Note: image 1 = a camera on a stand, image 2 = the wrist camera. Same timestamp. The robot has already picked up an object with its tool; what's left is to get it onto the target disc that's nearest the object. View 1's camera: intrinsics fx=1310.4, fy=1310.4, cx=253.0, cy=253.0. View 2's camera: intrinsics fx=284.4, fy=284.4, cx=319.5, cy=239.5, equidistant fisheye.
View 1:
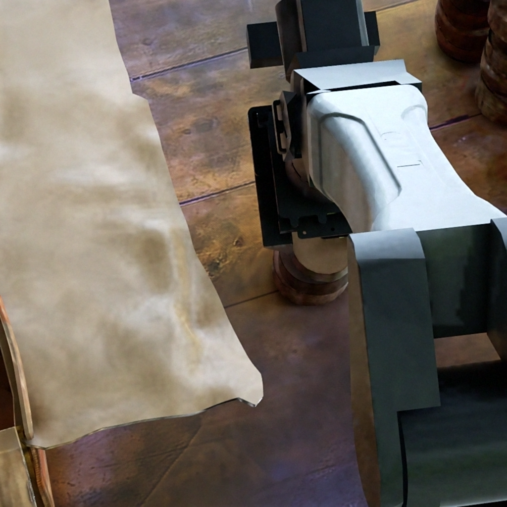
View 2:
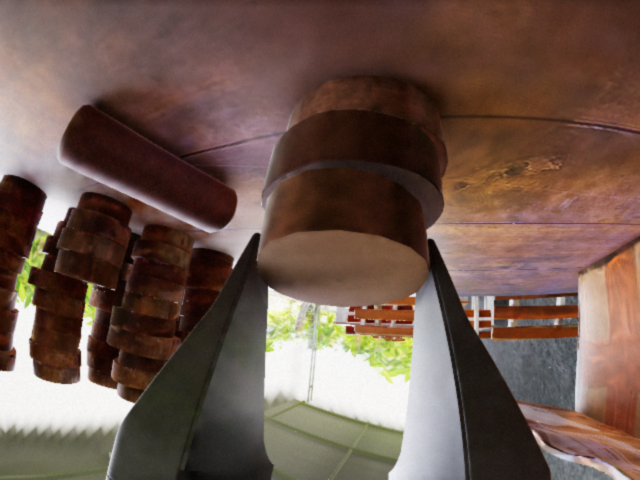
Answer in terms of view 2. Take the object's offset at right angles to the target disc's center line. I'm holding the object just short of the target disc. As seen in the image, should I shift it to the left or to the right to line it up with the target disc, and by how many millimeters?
To the right, 4 mm

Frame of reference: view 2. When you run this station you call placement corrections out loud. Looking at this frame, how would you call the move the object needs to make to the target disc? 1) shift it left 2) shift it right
2

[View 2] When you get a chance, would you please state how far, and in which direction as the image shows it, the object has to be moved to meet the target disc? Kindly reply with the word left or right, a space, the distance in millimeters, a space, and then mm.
right 4 mm

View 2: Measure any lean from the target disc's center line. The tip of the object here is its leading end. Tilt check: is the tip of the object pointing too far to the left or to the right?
left

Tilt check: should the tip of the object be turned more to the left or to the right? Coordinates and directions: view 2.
right

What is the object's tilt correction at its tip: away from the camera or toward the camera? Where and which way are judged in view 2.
The tip needs 10° toward the camera.

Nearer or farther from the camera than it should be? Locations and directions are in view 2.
nearer

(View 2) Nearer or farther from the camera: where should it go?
farther
